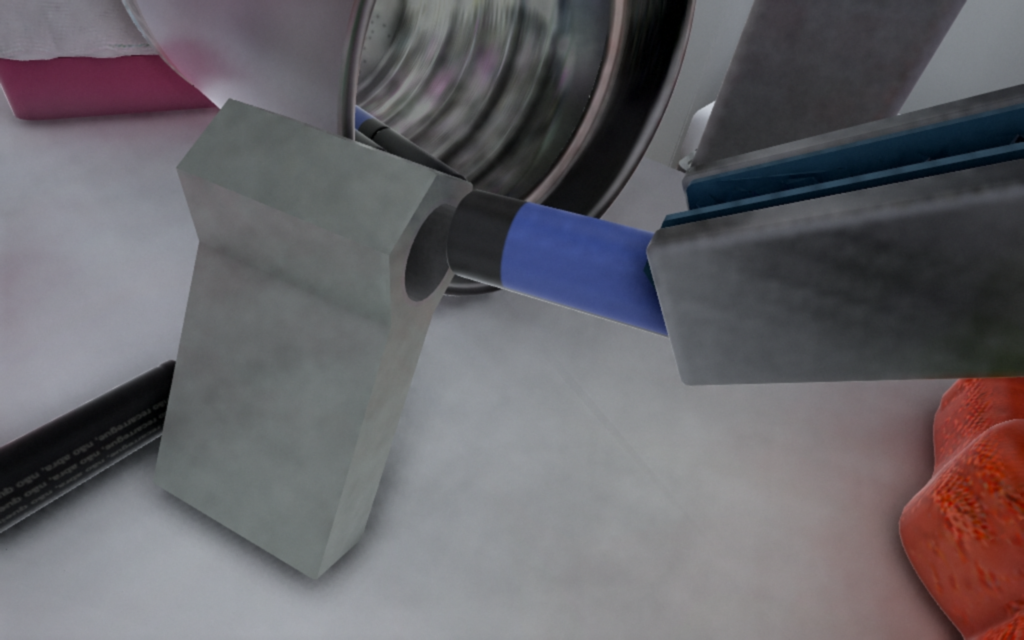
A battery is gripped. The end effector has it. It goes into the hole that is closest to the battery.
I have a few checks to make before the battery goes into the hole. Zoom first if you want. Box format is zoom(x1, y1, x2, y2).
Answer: zoom(340, 80, 750, 490)
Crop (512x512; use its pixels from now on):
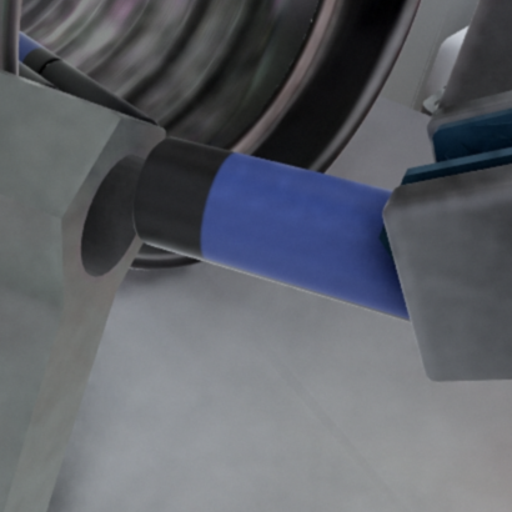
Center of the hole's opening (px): (117, 216)
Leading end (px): (148, 187)
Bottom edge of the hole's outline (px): (94, 276)
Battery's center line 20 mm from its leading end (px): (293, 227)
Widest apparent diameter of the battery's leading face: 104 px
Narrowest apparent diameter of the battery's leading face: 43 px
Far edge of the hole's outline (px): (140, 224)
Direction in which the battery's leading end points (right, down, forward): [-0.91, -0.29, 0.28]
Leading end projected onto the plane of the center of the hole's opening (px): (121, 177)

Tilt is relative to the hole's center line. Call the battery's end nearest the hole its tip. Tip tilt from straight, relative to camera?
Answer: 2° away from the camera.

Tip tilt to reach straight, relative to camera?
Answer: 2° toward the camera.

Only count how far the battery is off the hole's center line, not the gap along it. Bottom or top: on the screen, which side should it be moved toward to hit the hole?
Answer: bottom

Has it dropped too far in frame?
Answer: No

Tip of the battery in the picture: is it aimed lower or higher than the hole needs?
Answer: lower

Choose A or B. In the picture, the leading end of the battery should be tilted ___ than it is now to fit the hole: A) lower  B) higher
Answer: B

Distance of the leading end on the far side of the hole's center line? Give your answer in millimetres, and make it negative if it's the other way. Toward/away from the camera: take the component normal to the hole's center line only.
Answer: -3.0

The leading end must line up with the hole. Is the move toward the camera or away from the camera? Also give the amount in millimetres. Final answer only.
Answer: Away, 3.0 mm
